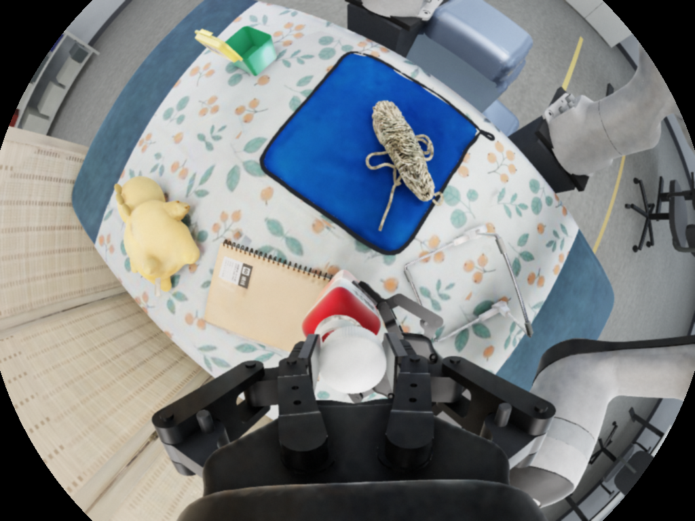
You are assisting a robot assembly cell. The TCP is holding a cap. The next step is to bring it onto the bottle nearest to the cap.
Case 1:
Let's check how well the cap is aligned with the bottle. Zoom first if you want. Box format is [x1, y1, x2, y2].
[270, 300, 400, 430]
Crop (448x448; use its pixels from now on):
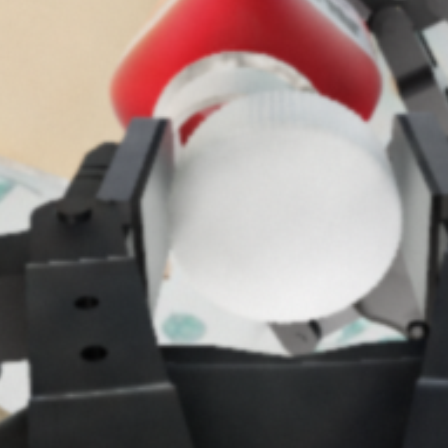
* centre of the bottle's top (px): x=236, y=167
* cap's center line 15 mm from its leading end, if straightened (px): x=284, y=227
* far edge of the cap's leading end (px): x=279, y=280
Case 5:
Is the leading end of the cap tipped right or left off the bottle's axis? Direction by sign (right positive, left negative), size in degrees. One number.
0
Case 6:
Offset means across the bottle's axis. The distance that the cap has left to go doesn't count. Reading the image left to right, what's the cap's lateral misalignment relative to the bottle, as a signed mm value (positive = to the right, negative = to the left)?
+9.4 mm
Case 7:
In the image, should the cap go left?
Yes
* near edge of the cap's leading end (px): x=288, y=88
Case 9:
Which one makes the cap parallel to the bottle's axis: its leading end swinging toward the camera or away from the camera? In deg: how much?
0°
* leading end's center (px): x=283, y=189
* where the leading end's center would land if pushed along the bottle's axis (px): x=282, y=152
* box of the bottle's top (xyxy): [157, 94, 316, 235]
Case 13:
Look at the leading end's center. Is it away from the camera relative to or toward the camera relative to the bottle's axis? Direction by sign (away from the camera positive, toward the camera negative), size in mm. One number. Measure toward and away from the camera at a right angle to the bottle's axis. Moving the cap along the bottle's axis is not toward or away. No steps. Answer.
-3.8
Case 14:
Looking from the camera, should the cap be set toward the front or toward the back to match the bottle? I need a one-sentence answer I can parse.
It should be set toward the back.
